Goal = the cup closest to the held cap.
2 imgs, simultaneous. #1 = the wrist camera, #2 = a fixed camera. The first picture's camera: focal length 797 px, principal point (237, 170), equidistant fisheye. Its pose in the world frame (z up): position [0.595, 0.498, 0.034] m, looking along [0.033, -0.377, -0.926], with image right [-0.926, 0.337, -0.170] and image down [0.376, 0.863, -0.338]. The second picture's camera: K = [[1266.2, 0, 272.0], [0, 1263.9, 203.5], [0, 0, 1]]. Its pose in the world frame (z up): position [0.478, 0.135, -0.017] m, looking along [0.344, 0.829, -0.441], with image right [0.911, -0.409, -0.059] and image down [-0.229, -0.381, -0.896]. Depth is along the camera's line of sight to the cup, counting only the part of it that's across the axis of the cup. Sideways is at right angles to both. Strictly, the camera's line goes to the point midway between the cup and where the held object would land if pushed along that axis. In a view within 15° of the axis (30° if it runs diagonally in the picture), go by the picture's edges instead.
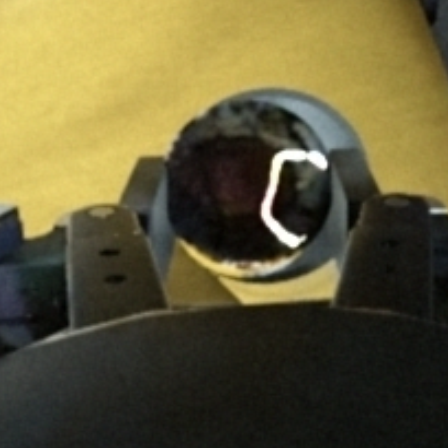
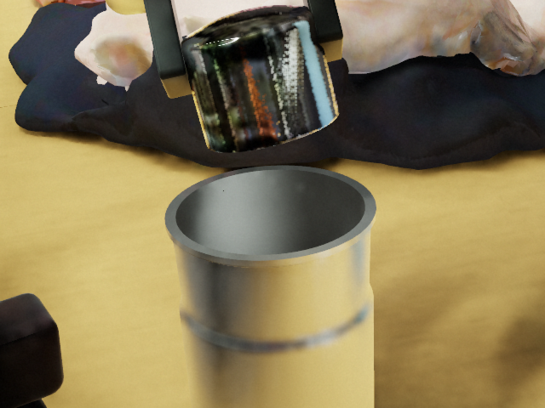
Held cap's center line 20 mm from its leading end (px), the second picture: (254, 60)
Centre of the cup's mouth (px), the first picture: (266, 183)
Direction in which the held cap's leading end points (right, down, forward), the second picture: [0.26, 0.93, 0.27]
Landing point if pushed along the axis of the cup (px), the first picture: (256, 223)
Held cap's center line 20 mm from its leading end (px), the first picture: (247, 190)
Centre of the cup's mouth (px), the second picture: (270, 212)
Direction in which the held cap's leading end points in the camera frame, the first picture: [-0.02, 0.17, 0.99]

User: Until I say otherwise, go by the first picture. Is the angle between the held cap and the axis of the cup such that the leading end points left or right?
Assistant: Left

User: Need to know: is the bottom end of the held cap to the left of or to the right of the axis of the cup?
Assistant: Left

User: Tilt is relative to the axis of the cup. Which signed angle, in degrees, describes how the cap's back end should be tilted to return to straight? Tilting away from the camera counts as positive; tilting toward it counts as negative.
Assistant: +14°

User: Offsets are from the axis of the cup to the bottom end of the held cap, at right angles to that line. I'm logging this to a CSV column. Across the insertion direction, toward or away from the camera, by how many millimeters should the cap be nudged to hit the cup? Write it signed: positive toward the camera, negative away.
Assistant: -9
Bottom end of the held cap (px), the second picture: (273, 130)
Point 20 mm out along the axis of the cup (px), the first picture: (255, 157)
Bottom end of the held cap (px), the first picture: (244, 202)
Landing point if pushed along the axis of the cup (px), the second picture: (277, 193)

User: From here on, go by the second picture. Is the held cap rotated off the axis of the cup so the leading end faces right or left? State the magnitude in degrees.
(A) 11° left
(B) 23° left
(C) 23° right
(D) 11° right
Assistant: D
